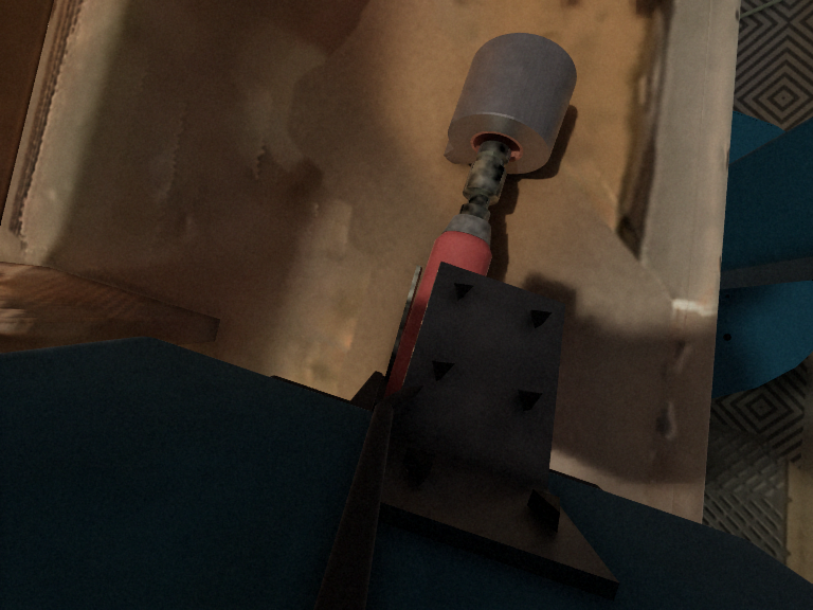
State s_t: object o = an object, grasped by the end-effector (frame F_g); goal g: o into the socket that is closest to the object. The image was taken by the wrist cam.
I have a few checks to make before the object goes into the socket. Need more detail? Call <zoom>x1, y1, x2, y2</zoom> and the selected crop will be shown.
<zoom>400, 100, 590, 290</zoom>
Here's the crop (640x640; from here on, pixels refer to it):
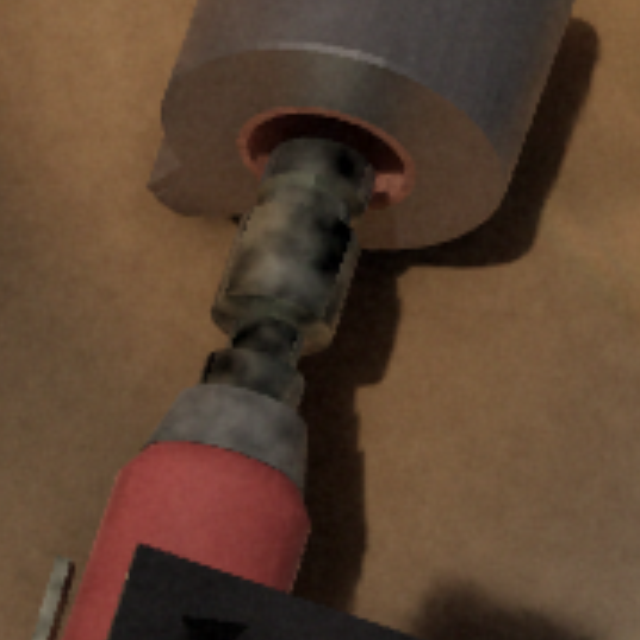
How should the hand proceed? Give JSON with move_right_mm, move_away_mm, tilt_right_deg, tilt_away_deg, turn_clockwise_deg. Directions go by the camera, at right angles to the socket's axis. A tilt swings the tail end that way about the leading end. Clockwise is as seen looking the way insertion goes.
{"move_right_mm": 0.1, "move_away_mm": 2.4, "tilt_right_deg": -1, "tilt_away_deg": 5, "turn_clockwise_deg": 0}
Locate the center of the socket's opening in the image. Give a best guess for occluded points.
x=324, y=162
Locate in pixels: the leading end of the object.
x=322, y=166
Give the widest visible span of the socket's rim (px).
161
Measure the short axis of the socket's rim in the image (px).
85
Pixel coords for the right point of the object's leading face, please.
x=375, y=180
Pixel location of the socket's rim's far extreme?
x=311, y=200
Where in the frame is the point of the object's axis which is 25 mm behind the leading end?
x=268, y=333
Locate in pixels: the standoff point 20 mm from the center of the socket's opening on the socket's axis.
x=276, y=297
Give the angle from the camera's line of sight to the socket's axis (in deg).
62
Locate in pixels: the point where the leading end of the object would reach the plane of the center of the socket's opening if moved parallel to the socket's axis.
x=327, y=153
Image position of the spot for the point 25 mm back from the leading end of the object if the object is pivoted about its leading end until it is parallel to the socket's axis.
x=261, y=337
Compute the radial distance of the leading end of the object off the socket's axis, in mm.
2.4
